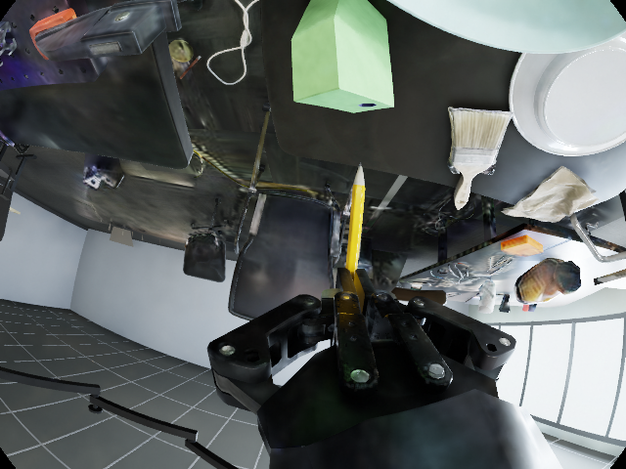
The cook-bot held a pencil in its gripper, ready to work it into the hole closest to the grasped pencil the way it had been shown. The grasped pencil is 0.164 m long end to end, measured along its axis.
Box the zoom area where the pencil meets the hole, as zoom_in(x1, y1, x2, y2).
zoom_in(280, 60, 430, 210)
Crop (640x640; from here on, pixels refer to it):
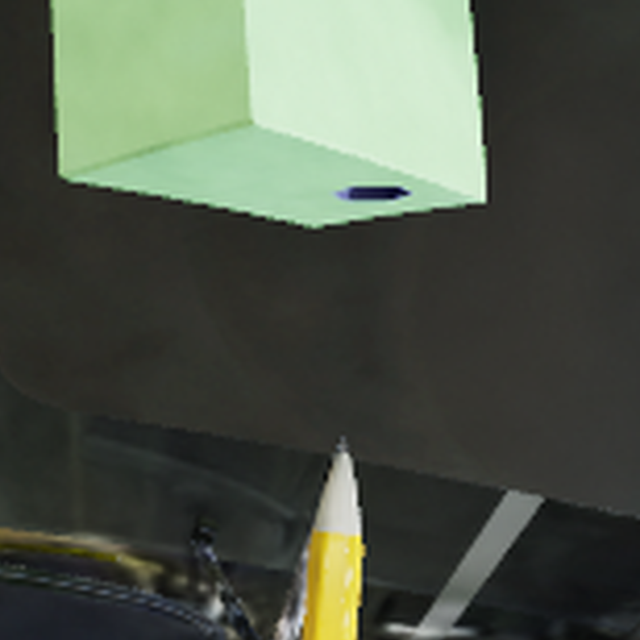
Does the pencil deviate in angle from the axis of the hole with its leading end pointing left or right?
Right
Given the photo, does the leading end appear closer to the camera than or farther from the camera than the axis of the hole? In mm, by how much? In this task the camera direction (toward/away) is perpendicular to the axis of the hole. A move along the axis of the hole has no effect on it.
Unclear from this view: somewhere between 3.0 mm farther and 14.0 mm farther. I'd look again from closer, or from another side.
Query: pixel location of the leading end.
[344, 435]
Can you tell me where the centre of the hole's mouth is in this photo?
[372, 193]
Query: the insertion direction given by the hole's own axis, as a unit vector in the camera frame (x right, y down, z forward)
[-0.05, -0.96, -0.26]
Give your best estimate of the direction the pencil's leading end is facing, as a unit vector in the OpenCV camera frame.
[0.05, -0.96, -0.29]
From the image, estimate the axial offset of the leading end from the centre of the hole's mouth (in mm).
31.7 mm
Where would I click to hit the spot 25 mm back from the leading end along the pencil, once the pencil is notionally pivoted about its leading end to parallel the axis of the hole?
[347, 613]
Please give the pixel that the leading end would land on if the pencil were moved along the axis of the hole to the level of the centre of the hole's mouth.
[333, 211]
